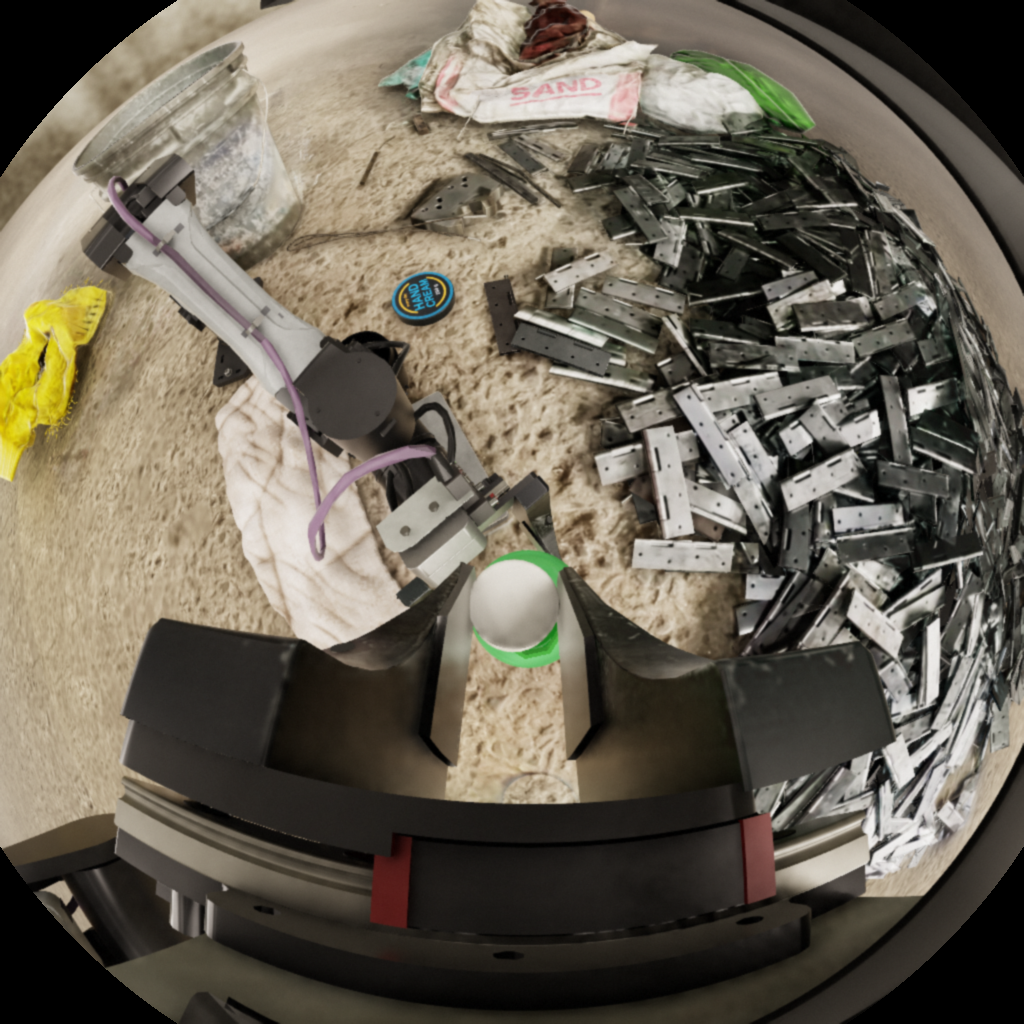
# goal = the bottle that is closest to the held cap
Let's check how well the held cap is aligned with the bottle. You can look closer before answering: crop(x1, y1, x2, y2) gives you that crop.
crop(440, 530, 610, 700)
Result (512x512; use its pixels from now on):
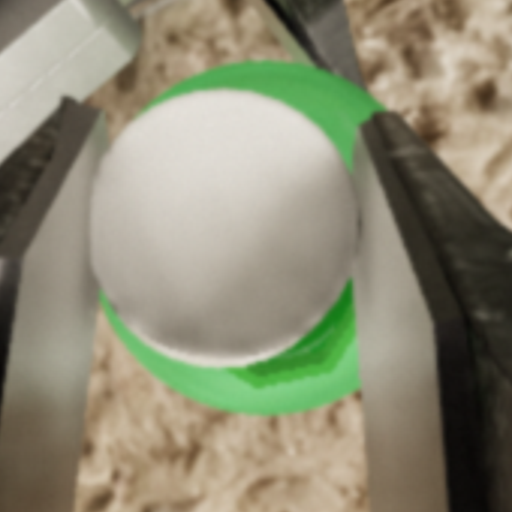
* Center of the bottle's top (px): (274, 290)
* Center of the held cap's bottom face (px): (219, 243)
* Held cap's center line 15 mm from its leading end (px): (223, 219)
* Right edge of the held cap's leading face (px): (345, 243)
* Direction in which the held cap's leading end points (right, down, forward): [-0.02, 0.39, 0.92]
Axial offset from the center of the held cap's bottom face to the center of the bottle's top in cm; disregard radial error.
Unclear when looking along the axis: about 0.20 to 1.90 cm. A side view would help.
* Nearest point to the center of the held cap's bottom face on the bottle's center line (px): (274, 295)
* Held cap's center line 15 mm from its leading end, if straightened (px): (215, 252)
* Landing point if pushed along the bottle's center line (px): (221, 240)
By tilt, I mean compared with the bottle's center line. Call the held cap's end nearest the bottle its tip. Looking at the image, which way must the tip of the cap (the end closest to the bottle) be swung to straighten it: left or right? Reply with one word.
right
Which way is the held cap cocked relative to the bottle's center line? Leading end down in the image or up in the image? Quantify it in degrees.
Down, 13°
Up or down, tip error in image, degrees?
Down 13°
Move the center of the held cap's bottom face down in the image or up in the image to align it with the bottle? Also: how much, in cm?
Down, 0.63 cm
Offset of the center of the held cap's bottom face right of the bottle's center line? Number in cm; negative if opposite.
-0.65
